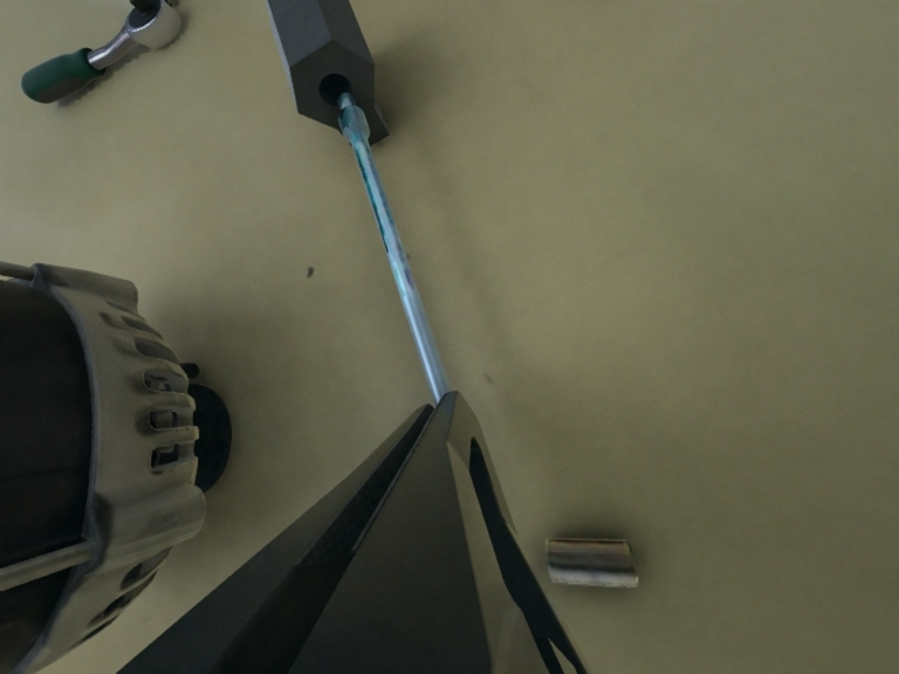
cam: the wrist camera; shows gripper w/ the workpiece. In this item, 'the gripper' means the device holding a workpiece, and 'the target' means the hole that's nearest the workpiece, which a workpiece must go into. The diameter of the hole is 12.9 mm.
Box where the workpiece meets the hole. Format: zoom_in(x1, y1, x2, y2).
zoom_in(250, 20, 410, 180)
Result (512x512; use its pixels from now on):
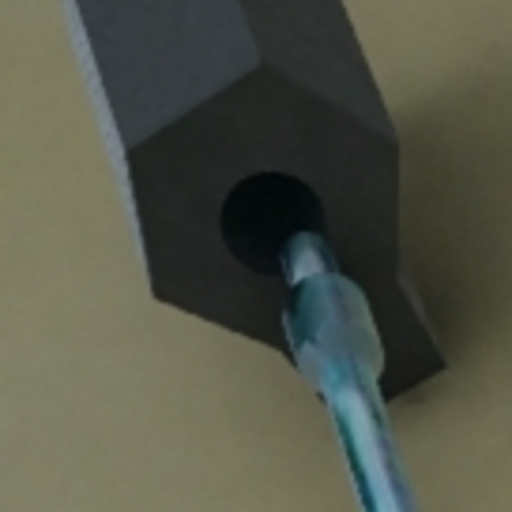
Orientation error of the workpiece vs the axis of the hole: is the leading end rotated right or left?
right
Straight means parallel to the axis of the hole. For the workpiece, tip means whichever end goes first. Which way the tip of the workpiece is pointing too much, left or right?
It points too much to the right.
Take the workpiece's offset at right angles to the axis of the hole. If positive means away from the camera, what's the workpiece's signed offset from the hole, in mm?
+3.2 mm
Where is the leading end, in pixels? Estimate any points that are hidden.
(305, 251)
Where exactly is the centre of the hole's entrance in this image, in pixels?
(274, 225)
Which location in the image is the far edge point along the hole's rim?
(292, 273)
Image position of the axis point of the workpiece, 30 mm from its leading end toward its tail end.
(367, 440)
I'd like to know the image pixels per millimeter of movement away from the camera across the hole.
8.2
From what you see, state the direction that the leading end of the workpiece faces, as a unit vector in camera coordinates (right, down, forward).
[-0.32, -0.92, 0.24]
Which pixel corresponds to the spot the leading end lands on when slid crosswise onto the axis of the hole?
(277, 232)
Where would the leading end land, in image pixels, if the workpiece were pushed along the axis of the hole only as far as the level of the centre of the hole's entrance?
(302, 244)
